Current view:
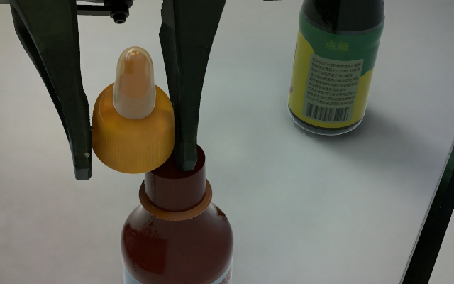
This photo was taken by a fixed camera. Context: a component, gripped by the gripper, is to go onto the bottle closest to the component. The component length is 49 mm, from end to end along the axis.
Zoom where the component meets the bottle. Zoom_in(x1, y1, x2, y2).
zoom_in(20, 0, 240, 220)
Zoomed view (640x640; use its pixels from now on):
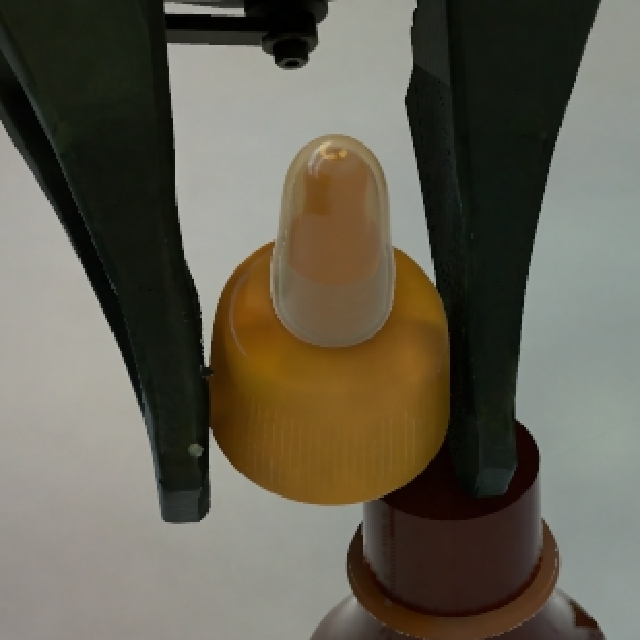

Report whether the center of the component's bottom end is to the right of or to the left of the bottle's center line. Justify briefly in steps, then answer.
Leading end at [329, 406], bottle at [451, 458]
Gap along the axis ≈ 7.6 mm
Pushed straight on, it lands at [331, 447]
Its miss has a component of 119.3 px to the left
Scale that way ≈ 7.3 px/mm
Offset = 119.3 / 7.3 = 16.3 mm
Answer: Left

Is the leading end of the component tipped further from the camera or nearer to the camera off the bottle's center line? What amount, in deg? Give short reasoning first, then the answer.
If it were straight, the component would be seen about 49° from end-on
It's seen about 35° from end-on
Its tail end leans 49 - 35 = 14° nearer to the camera, so its leading end points further from the camera
Answer: Further, 14 degrees

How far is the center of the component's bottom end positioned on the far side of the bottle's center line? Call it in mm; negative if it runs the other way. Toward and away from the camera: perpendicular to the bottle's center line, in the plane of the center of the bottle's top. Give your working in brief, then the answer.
Leading end at [329, 406], bottle at [451, 458]
Gap along the axis ≈ 7.6 mm
Pushed straight on, it lands at [331, 447]
Its miss has a component of 14.8 px further from the camera
Scale that way ≈ 4.9 px/mm
Offset = 14.8 / 4.9 = 3.0 mm
Answer: 3.0

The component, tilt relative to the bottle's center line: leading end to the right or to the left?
Left

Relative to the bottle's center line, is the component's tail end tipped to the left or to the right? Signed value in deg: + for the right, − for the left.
4
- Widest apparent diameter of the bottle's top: 179 px
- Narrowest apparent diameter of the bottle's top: 120 px
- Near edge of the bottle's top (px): [454, 521]
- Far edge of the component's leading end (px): [329, 310]
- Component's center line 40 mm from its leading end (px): [340, 214]
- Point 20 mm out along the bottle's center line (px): [450, 346]
